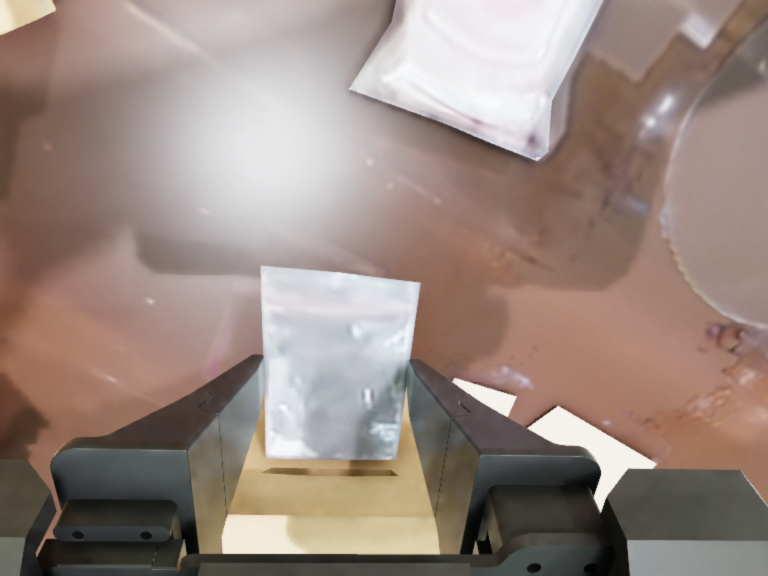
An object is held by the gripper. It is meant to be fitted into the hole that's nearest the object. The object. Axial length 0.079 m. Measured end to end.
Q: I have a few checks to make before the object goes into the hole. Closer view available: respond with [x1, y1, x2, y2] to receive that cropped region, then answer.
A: [200, 280, 490, 570]
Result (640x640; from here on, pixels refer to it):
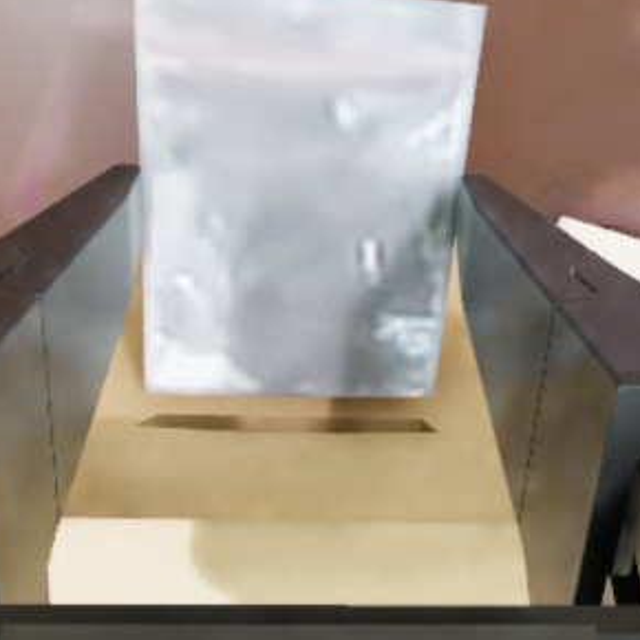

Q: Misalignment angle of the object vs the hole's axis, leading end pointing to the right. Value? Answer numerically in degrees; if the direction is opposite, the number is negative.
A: 1

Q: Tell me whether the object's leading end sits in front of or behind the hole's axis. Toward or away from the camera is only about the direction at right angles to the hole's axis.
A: behind

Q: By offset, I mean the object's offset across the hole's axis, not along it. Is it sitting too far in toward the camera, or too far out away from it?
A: Too far out away from it

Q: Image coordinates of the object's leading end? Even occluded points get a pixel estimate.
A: x=290, y=395

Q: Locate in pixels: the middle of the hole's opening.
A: x=287, y=424

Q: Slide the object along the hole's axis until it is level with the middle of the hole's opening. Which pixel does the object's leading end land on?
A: x=289, y=411

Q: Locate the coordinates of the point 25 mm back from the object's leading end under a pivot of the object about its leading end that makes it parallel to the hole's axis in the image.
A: x=296, y=278

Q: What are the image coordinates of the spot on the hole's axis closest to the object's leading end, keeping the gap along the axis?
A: x=288, y=408

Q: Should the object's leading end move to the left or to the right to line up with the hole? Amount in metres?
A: 0.000 m
